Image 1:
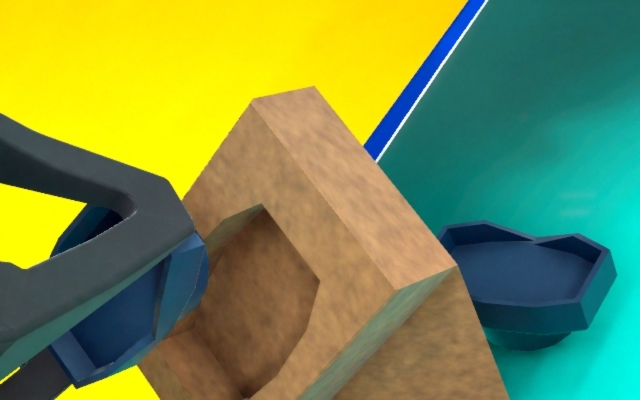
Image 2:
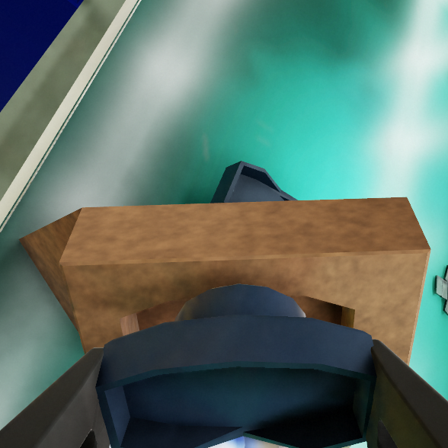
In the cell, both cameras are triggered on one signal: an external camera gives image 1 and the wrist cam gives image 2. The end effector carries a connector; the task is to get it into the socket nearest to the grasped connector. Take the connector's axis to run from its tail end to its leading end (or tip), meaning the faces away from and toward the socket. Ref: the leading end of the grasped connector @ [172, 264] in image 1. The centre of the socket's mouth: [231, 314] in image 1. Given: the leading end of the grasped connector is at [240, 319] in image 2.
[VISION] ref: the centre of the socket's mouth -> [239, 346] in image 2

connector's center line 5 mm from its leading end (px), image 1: [157, 270]
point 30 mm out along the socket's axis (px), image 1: [136, 350]
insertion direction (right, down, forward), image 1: [0.64, -0.20, 0.75]
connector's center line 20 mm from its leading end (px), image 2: [240, 399]
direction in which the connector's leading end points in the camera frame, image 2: [-0.03, -0.56, 0.83]
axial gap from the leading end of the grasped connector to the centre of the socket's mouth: 6.9 mm
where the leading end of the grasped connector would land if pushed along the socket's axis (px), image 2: [240, 297]
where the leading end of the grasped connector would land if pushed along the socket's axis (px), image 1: [193, 257]
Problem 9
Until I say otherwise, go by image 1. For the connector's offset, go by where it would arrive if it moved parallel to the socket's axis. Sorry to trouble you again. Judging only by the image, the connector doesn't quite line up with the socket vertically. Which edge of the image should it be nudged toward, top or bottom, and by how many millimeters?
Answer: Bottom, 15.5 mm
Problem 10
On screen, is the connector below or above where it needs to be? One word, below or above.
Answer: above
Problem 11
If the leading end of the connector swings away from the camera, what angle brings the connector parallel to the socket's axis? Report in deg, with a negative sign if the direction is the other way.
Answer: -0.2
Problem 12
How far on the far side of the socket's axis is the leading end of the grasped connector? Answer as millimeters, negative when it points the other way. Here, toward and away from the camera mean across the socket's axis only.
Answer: 5.9
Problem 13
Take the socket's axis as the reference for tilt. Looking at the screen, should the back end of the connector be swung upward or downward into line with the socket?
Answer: upward
